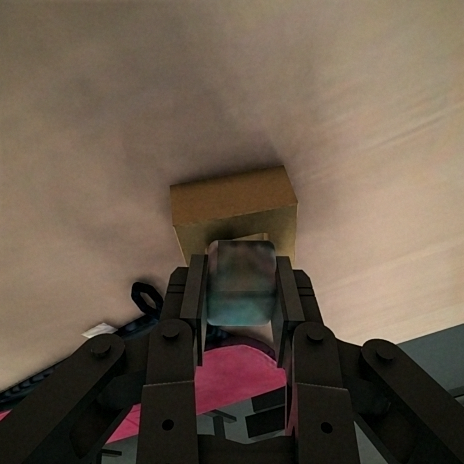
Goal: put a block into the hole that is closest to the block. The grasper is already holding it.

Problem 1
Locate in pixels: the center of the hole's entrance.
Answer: (239, 258)

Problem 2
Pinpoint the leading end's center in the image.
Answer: (240, 256)

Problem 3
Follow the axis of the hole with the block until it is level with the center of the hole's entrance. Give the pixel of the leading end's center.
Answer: (238, 248)

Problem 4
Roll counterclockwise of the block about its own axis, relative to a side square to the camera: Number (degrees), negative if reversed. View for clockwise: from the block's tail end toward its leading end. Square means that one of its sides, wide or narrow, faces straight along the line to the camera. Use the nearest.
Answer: -3.7

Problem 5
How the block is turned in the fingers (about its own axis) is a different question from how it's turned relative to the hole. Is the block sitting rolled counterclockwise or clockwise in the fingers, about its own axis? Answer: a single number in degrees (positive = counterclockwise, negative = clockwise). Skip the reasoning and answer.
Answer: -1.3

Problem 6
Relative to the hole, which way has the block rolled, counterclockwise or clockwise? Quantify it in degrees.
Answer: Clockwise, 8.0°

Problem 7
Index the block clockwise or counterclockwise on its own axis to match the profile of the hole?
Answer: Counterclockwise

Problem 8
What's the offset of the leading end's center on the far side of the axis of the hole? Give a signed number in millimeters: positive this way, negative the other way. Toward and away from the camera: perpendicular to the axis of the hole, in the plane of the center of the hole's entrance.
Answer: -7.7

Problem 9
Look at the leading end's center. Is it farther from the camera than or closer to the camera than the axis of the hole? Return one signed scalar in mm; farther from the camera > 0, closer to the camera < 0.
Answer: -7.7

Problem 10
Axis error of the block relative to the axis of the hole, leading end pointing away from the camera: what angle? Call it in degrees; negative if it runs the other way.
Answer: 1.9

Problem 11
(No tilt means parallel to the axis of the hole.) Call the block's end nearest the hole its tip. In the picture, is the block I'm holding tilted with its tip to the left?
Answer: No

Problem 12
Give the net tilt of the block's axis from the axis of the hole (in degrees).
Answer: 9.9°
